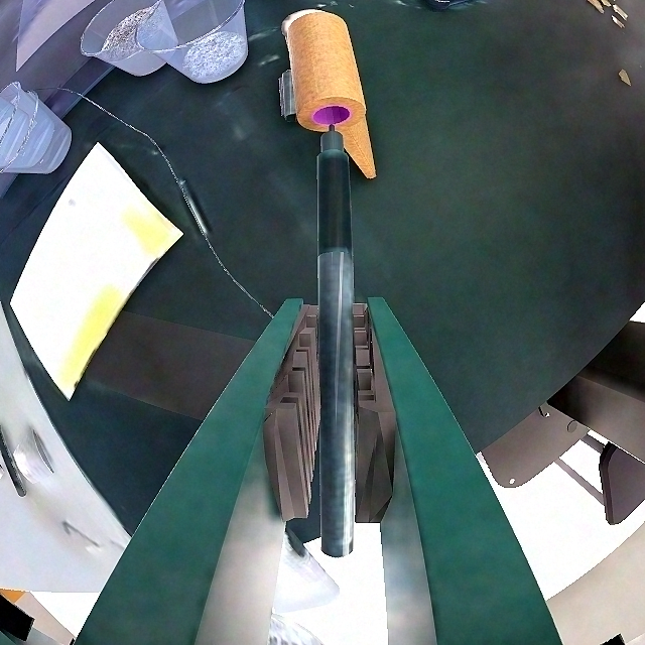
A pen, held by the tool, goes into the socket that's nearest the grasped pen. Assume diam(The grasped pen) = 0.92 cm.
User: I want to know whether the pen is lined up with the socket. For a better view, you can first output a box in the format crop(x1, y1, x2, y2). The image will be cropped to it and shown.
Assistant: crop(250, 60, 410, 220)
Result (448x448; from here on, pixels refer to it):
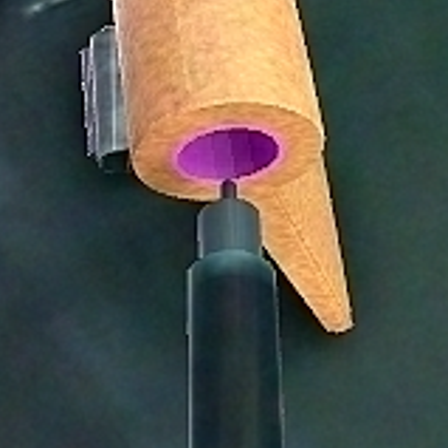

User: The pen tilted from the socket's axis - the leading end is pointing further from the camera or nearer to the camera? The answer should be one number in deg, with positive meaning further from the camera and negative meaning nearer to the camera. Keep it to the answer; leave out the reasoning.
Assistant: 12

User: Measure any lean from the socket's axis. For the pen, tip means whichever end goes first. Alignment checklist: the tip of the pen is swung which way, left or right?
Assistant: right

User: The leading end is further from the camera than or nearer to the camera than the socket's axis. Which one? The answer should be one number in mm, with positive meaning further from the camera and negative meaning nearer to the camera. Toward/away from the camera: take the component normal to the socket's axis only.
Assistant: -0.1

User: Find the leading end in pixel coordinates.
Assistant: (228, 181)

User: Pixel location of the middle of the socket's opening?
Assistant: (228, 155)

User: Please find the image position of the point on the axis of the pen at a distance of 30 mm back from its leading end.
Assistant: (234, 407)

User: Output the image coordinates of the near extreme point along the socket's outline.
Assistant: (224, 128)

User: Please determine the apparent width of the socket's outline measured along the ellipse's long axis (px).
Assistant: 103 px

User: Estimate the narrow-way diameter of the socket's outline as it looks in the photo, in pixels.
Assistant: 51 px

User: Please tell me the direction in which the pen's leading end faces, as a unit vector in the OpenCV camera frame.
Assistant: [-0.01, -0.99, 0.12]

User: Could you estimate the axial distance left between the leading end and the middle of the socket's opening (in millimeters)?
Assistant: 3.6 mm

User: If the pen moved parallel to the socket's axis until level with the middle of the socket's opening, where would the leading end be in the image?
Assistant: (224, 155)
